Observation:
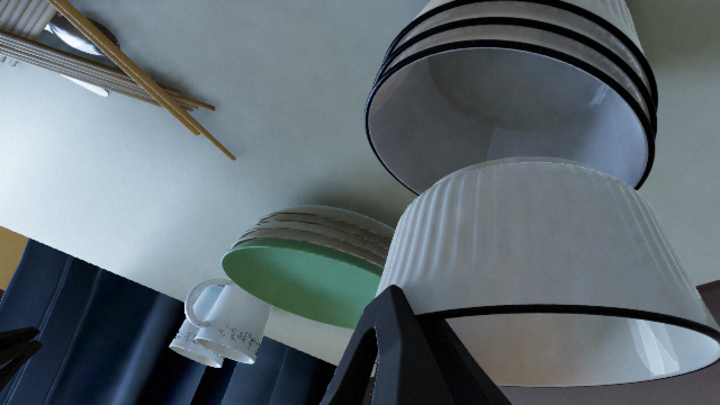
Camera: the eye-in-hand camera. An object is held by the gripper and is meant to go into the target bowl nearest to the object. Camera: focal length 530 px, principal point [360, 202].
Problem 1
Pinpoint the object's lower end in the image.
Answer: [515, 206]
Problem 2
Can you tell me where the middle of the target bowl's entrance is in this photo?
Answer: [495, 152]
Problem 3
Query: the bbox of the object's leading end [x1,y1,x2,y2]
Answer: [421, 155, 619, 243]
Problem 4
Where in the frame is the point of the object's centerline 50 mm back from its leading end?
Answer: [526, 336]
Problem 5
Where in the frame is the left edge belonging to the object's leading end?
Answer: [421, 206]
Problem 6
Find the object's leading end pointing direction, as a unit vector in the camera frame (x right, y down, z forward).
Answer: [0.06, -0.89, 0.46]
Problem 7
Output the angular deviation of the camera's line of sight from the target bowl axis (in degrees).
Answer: 52 degrees
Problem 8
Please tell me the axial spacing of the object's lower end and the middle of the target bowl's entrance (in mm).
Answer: 22.0 mm
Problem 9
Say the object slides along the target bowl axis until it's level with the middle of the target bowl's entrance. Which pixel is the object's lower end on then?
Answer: [524, 161]
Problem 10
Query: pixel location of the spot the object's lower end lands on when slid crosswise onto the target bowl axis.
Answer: [485, 197]
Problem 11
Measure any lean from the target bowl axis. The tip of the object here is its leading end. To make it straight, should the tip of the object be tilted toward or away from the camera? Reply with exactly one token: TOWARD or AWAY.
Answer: AWAY
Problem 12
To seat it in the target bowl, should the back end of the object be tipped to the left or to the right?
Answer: left
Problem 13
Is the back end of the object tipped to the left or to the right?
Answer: right
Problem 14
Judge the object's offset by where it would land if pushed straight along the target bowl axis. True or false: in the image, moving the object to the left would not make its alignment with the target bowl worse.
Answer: True
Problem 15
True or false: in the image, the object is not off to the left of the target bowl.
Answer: True
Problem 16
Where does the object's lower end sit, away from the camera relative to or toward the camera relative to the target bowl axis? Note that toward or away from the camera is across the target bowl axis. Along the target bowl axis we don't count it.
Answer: Away
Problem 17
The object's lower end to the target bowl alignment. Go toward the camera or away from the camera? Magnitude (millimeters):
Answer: Toward, 1.8 mm
